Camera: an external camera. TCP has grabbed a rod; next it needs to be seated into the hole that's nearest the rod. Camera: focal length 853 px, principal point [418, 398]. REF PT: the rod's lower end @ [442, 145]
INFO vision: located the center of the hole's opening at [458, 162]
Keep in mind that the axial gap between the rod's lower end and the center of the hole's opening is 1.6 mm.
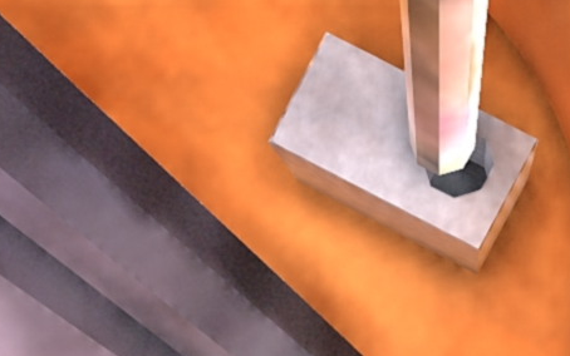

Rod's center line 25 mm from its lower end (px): [438, 63]
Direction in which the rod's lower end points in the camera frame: [0.05, 0.14, 0.99]
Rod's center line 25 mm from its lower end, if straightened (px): [437, 87]
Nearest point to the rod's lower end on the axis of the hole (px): [458, 160]
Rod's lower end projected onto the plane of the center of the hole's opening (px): [442, 148]
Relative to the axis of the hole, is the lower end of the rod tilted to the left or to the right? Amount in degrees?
Left, 1 degree
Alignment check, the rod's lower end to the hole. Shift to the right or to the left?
Right
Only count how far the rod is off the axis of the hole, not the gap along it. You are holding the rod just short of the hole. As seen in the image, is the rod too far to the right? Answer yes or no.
No
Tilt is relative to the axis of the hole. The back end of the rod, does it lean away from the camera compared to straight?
Yes
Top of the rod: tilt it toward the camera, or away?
Toward
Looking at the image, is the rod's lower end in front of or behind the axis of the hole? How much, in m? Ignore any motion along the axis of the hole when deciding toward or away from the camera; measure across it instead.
Behind, 0.0026 m
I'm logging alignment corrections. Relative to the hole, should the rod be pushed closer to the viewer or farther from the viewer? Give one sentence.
It should be pushed closer to the viewer.
